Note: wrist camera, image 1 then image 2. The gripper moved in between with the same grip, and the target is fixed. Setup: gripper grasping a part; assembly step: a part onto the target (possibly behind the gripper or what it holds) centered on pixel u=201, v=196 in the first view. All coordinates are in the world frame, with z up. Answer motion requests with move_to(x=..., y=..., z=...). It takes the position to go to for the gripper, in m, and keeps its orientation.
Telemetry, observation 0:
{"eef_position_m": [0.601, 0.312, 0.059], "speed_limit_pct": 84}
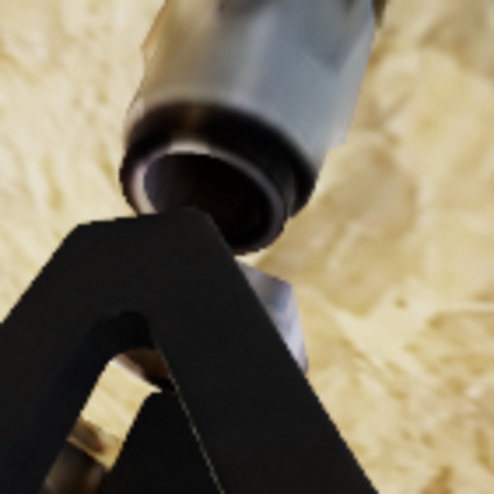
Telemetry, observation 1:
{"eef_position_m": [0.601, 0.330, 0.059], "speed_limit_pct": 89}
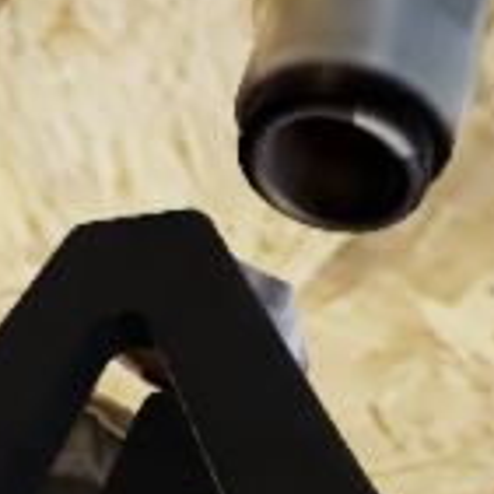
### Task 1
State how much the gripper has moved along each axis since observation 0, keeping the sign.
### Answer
[0.000, 0.018, 0.000]

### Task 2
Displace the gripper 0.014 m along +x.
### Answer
move_to(x=0.615, y=0.330, z=0.059)
